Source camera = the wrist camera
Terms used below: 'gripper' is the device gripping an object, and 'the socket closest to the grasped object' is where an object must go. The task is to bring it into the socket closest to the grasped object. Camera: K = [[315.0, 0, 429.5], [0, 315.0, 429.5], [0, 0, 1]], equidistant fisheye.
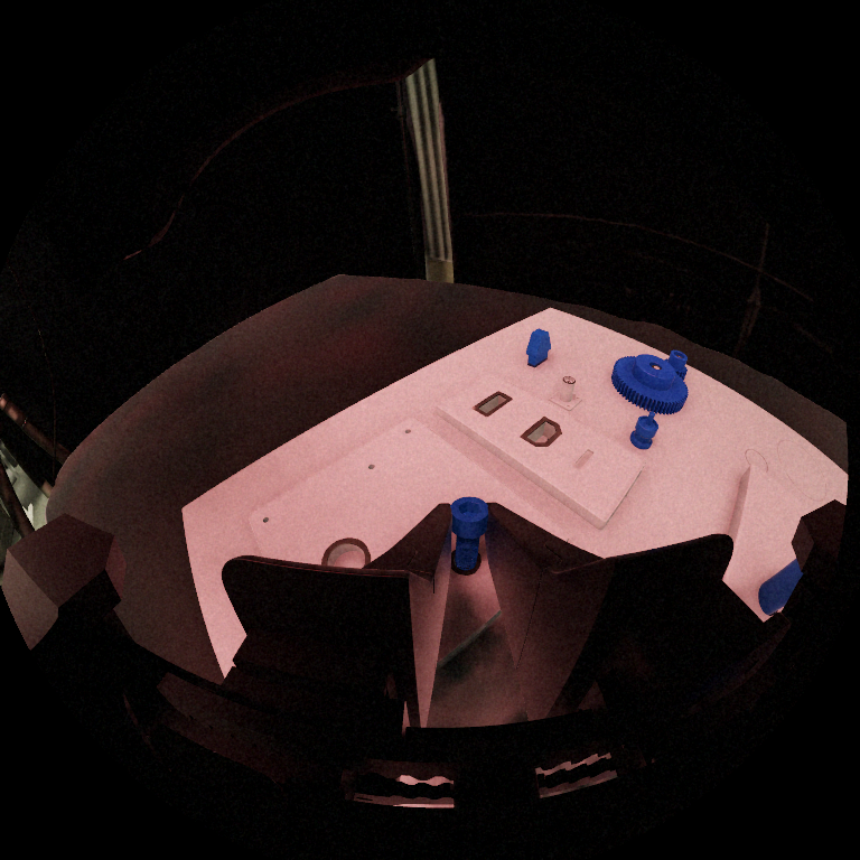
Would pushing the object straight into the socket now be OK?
No. Tilt the object's back end 4° left and 15° toward the camera, pivoting on its leading end. Move the object 2 mm away from the camera. Then guide it straight in.

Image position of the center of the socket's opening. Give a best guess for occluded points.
[465, 560]

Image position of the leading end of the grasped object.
[465, 562]

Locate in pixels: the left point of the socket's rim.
[453, 560]

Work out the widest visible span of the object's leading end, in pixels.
22 px

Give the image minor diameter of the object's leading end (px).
16 px

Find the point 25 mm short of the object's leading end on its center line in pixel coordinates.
[469, 515]

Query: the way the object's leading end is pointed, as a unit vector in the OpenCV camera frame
[0.02, 0.89, 0.46]

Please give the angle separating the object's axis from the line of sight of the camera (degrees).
39°

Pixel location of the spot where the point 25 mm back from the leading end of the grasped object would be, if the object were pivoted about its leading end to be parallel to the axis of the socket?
[464, 531]

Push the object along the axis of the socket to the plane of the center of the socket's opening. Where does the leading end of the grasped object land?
[465, 564]
